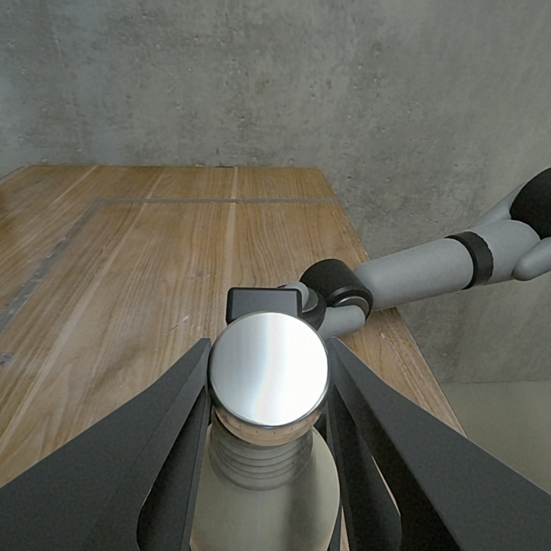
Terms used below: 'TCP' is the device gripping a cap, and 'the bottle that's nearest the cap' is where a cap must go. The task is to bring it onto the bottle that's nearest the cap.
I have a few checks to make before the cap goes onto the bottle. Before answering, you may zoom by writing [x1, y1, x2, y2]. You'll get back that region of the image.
[130, 290, 330, 490]
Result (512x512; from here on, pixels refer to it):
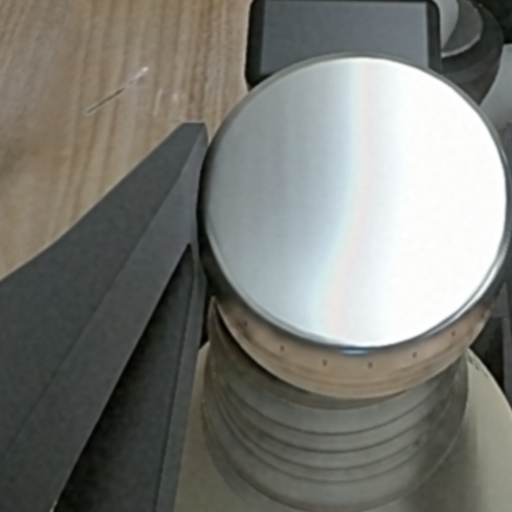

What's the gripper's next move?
Tilt the cap's back end 19° away from the camera, pivoting on its lower end. Shift the cap 2.2 mm left. Then guide it straight on.
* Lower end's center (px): (356, 238)
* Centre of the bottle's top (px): (338, 280)
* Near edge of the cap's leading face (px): (353, 398)
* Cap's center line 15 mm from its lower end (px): (356, 192)
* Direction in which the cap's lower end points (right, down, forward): [-0.02, 0.60, 0.80]
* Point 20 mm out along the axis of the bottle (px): (340, 176)
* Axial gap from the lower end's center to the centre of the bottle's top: 7.4 mm
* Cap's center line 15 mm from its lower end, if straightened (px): (359, 156)
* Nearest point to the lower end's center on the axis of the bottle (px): (338, 244)
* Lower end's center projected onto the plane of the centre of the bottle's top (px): (354, 274)
